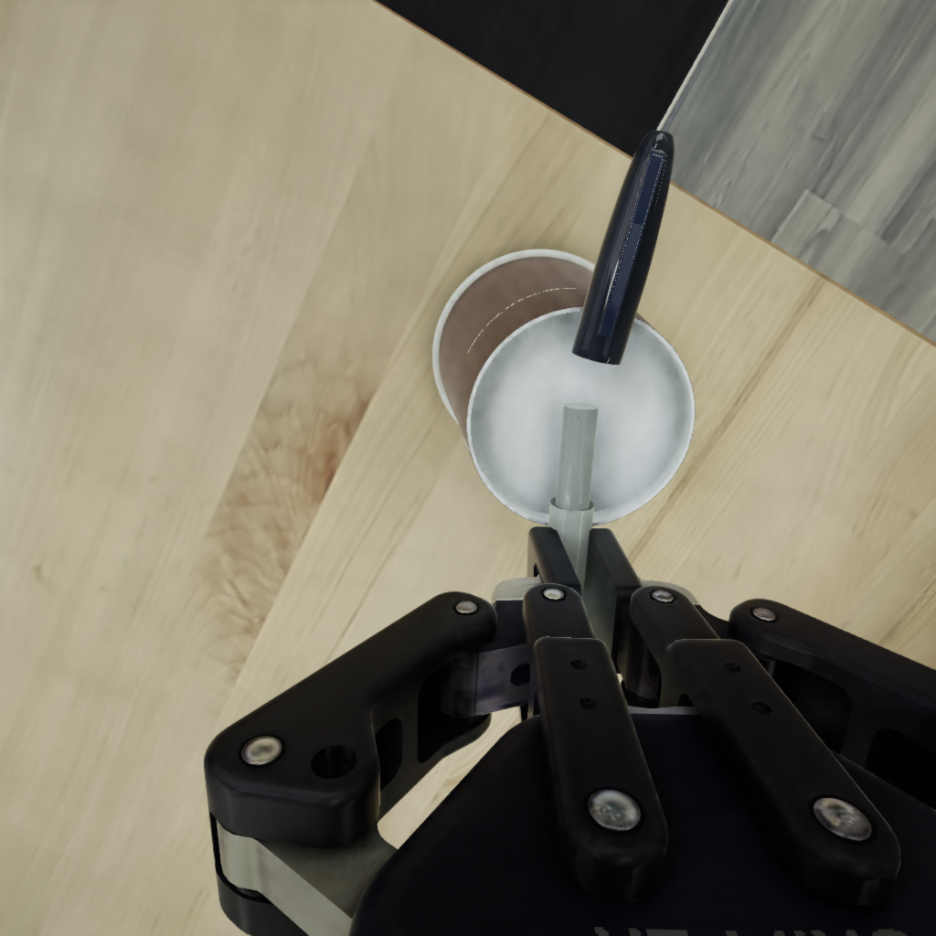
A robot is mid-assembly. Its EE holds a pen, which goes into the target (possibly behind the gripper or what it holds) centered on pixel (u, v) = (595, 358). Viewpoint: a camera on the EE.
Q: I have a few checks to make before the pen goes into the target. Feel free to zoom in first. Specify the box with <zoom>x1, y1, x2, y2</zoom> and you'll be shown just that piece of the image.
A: <zoom>490, 330, 700, 540</zoom>
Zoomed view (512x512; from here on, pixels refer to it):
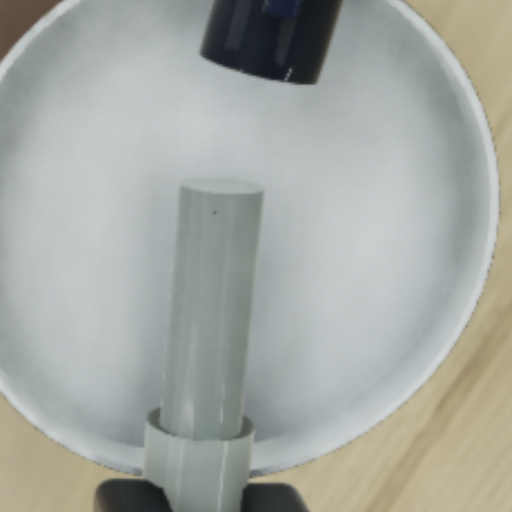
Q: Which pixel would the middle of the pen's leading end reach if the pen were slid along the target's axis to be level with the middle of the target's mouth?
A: [256, 66]
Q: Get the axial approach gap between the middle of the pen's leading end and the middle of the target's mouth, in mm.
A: 12.8 mm
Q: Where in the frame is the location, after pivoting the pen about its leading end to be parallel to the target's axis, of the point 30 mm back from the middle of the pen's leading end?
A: [147, 440]
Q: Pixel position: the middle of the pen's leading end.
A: [221, 185]
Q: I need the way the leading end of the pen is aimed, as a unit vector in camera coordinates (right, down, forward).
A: [0.04, -0.96, -0.29]
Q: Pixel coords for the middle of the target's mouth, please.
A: [257, 69]
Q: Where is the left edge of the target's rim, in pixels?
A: [206, 57]
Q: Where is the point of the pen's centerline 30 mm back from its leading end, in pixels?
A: [197, 450]
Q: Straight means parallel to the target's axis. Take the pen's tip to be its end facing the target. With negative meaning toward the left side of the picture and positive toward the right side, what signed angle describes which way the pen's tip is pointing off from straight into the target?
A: -11°
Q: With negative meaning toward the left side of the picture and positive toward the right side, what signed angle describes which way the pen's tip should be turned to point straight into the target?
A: +11°
